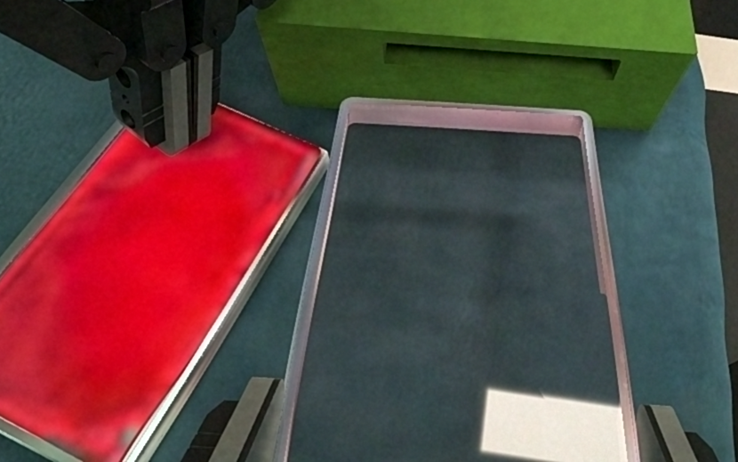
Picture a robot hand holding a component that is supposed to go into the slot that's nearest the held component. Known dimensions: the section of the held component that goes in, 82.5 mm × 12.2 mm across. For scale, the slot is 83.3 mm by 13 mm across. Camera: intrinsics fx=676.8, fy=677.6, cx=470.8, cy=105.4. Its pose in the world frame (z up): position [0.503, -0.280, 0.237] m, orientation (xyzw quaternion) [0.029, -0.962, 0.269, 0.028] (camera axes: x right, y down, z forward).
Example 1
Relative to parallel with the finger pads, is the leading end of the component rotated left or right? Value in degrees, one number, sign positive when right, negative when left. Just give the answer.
-1.6
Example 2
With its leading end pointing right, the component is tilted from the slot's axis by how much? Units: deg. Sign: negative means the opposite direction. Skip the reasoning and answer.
-1.4
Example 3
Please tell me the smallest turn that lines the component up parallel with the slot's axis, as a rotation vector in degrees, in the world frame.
[-11, 0, -1]
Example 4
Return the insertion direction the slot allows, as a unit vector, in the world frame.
[0.00, -1.00, 0.00]
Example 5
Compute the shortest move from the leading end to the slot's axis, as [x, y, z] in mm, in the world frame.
[-11.4, 0.0, 0.1]
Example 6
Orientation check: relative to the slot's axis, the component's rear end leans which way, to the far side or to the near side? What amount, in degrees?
Near side, 11.1 degrees
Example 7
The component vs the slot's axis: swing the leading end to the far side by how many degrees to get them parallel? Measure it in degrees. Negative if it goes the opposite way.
-11.1
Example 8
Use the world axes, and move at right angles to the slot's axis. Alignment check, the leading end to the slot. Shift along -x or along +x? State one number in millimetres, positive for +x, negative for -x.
-11.4
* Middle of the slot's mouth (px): [501, 61]
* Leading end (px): [466, 113]
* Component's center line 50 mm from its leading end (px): [462, 244]
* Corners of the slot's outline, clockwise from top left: [382, 42], [622, 59], [613, 80], [383, 63]
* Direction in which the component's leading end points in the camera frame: [0.02, -0.74, 0.67]
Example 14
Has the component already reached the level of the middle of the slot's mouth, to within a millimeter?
No
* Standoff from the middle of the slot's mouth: 22.1 mm
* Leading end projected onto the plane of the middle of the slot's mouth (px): [468, 59]
